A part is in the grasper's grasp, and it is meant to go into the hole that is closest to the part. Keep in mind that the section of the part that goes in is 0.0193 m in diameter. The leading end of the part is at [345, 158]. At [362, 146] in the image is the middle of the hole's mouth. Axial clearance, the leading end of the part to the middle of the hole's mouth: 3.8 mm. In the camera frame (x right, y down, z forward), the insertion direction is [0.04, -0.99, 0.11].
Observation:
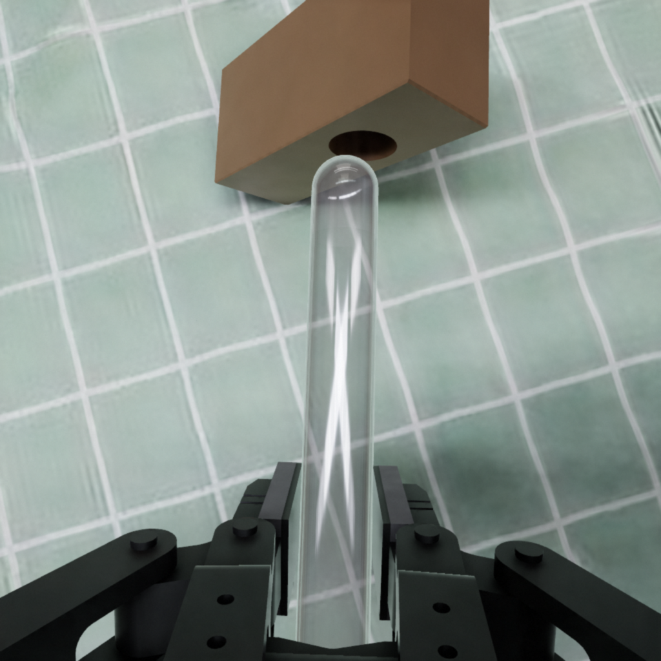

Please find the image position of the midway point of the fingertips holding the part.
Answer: [336, 508]

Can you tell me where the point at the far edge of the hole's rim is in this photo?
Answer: [361, 161]

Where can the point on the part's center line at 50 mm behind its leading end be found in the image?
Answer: [341, 327]

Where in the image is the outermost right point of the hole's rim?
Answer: [396, 147]

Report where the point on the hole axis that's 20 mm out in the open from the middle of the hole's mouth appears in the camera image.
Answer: [360, 212]

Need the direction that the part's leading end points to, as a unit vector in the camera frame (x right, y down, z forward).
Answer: [0.03, -0.99, 0.14]

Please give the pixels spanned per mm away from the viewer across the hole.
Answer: 1.5

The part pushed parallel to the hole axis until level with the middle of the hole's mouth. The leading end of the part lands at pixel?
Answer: [346, 146]

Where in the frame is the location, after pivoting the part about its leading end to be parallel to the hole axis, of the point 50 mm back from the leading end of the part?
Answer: [339, 327]

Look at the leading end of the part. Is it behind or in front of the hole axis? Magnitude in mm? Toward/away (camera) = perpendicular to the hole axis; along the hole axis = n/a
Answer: 0 mm

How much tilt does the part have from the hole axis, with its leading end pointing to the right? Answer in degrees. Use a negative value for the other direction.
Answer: -1

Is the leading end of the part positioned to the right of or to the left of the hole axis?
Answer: Left

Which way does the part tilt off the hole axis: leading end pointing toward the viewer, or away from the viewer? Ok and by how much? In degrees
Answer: Away, 2°

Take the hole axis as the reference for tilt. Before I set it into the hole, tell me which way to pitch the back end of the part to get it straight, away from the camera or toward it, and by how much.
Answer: Away from the camera by 2°
